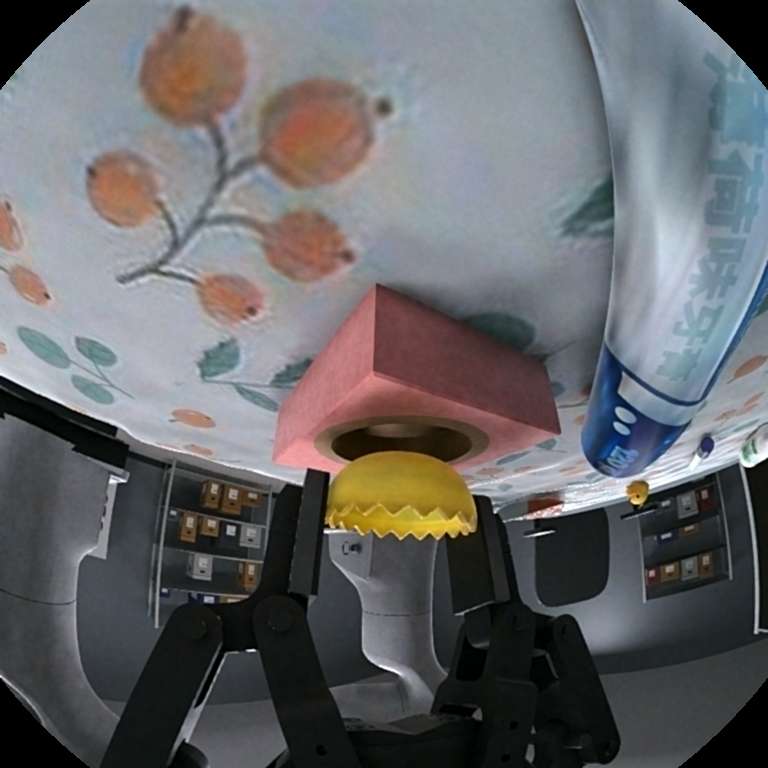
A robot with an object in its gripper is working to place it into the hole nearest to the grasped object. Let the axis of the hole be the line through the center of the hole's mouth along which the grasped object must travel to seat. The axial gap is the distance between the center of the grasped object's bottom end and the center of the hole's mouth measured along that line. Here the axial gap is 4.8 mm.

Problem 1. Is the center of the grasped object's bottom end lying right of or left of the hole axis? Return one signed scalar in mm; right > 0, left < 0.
+0.1
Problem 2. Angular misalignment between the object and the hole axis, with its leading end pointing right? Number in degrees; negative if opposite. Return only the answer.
+4
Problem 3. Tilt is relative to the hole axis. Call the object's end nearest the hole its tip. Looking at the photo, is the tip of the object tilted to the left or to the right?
To the right.
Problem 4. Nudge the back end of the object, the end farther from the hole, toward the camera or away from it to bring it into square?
Away from it
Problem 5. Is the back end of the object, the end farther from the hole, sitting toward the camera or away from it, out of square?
Toward the camera
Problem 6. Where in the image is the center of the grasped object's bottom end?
(402, 464)
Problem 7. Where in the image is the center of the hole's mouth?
(401, 450)
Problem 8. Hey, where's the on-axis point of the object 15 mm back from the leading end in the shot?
(399, 509)
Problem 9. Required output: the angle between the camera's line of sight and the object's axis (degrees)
70
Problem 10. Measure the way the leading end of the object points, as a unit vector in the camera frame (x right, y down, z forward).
[0.08, -0.83, 0.55]
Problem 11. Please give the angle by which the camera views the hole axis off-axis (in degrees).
72
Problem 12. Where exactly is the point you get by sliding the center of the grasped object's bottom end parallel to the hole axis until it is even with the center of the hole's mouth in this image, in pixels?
(401, 450)
